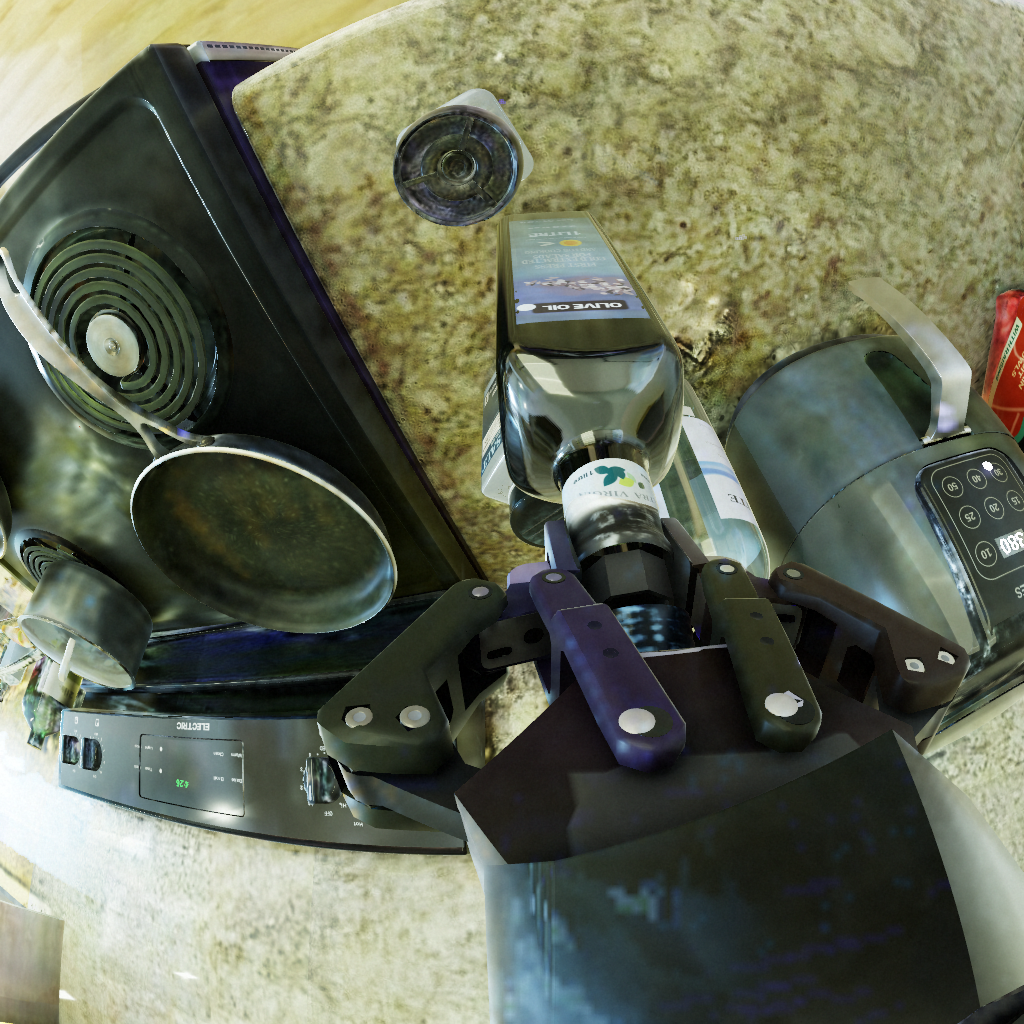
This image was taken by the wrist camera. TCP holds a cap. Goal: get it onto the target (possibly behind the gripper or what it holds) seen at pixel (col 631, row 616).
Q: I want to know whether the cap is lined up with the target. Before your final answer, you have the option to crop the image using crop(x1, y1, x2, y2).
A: crop(540, 490, 730, 680)
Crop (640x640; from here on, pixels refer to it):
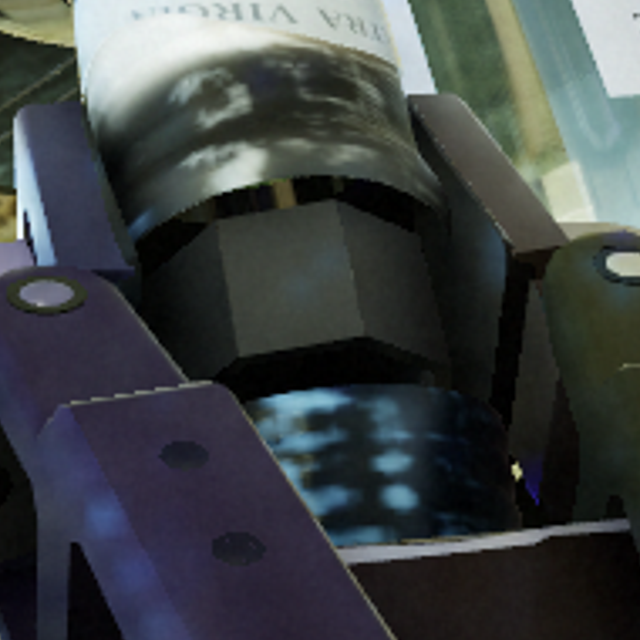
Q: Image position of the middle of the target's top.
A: (308, 424)
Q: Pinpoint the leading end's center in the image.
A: (313, 459)
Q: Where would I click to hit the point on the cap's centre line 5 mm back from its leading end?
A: (320, 516)
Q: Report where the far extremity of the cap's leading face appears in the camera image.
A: (325, 515)
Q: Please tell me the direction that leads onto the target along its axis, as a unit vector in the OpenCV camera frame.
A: [-0.02, -0.73, 0.68]
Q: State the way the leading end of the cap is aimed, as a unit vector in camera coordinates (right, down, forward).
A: [-0.02, -0.84, 0.55]
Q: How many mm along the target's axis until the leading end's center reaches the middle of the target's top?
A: 5 mm
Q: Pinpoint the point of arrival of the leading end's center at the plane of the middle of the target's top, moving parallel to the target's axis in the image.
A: (303, 405)
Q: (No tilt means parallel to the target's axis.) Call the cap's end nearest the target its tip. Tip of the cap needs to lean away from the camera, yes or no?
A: Yes
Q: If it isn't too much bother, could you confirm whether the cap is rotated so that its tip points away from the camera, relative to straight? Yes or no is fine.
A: No
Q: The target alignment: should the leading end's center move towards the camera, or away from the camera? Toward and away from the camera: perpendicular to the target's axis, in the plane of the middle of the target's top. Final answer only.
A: away
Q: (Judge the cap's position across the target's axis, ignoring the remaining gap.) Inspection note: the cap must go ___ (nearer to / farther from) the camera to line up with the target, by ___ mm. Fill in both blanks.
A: Farther from, 3 mm
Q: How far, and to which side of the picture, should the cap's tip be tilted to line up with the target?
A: 3° to the left
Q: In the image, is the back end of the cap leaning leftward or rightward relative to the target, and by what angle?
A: Leftward, 3°
